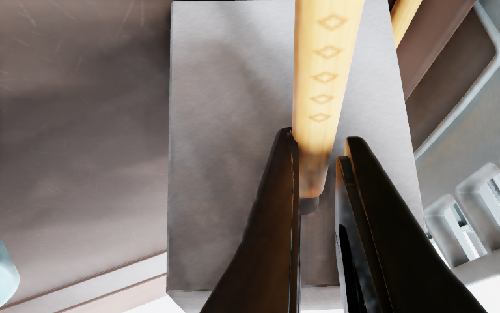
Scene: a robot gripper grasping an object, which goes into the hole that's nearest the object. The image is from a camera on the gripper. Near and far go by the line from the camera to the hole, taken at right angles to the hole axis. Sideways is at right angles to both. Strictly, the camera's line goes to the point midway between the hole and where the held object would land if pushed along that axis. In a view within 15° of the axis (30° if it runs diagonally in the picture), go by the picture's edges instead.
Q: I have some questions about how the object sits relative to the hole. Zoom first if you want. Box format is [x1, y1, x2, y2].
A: [270, 140, 370, 240]
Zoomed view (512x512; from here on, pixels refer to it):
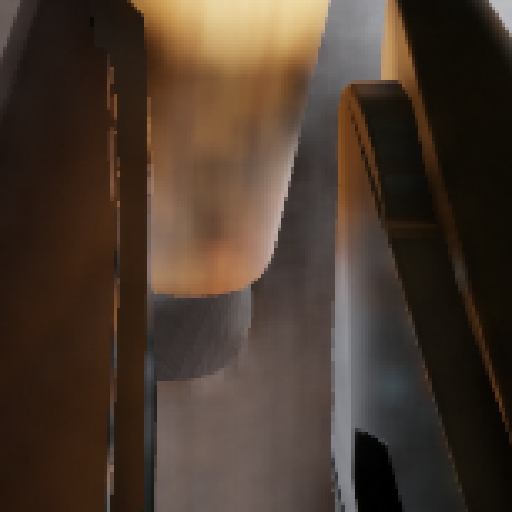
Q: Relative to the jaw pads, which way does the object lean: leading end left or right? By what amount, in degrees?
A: left, 0.3°
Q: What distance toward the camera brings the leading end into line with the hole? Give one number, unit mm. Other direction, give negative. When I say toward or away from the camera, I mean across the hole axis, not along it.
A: 2.3
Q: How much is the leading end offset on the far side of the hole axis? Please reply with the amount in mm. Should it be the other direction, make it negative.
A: 2.3
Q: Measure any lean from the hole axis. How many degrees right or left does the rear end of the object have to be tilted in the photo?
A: 5.5° right.
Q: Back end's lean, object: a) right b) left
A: b
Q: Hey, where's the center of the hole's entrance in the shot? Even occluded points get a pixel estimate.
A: (159, 291)
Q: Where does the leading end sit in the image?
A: (191, 228)
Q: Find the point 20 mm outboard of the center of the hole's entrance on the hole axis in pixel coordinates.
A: (226, 132)
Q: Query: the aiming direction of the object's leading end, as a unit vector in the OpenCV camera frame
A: [0.06, 0.39, 0.92]
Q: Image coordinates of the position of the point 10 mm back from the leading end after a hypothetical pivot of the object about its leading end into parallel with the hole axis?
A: (225, 149)
